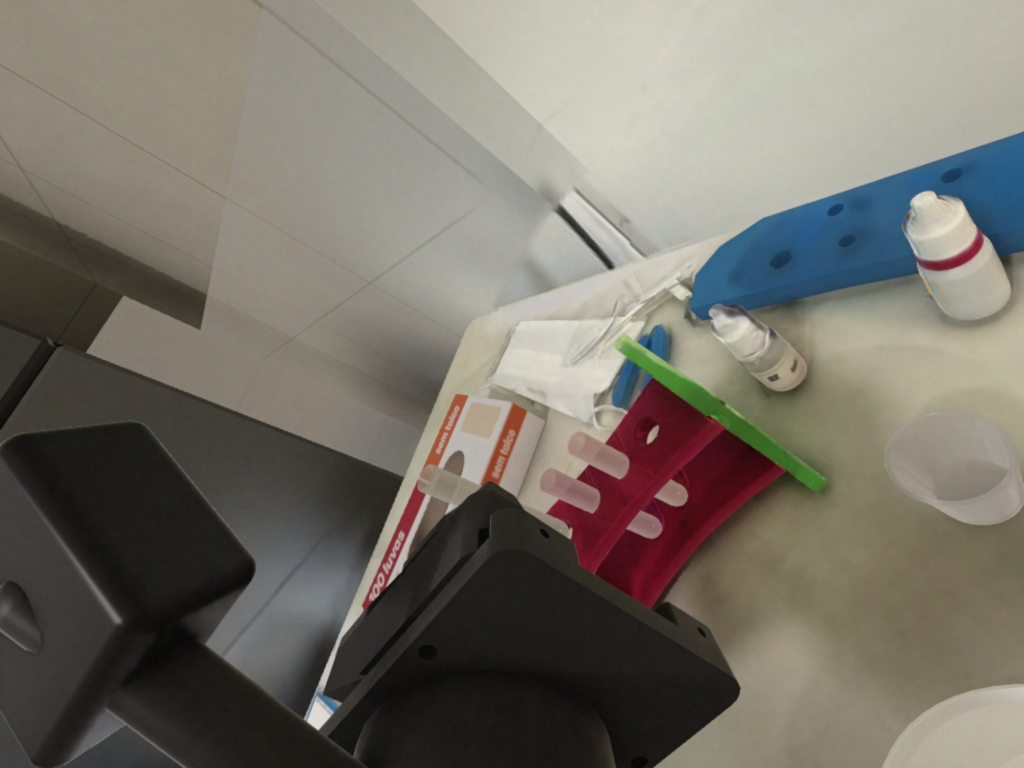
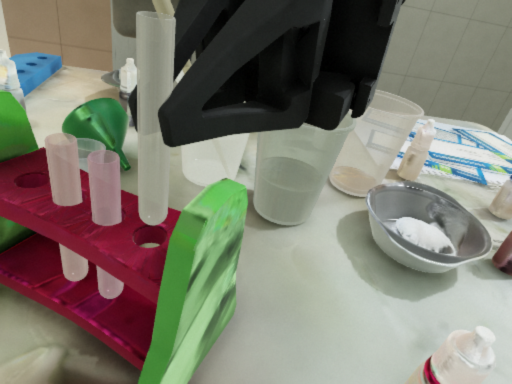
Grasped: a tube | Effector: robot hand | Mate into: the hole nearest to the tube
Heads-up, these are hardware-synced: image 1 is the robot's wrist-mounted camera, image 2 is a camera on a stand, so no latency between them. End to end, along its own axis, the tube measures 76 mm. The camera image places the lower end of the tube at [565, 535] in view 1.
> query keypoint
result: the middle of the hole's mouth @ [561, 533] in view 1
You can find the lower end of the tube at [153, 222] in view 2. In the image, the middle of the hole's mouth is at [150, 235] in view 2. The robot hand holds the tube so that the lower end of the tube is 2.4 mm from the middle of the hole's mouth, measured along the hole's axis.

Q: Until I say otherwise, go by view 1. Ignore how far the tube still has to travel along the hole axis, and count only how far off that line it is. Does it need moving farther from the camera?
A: Yes.
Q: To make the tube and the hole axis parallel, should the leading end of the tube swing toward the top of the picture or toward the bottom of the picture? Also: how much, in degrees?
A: up, 1°
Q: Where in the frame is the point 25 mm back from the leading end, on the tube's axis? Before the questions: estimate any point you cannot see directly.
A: [524, 518]
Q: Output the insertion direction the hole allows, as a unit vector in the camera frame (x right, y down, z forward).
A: [0.76, 0.43, 0.49]
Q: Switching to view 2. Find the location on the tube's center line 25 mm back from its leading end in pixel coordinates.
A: [154, 168]
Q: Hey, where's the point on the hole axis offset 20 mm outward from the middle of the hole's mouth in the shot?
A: [151, 193]
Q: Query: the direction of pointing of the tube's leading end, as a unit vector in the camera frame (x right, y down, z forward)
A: [-0.17, 0.83, 0.54]
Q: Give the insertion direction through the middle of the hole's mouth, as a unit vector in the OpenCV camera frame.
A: [-0.18, 0.83, 0.53]
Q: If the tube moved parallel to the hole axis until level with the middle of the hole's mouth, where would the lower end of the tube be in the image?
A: [153, 226]
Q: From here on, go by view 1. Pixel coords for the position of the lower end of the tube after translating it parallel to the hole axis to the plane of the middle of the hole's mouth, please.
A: [569, 537]
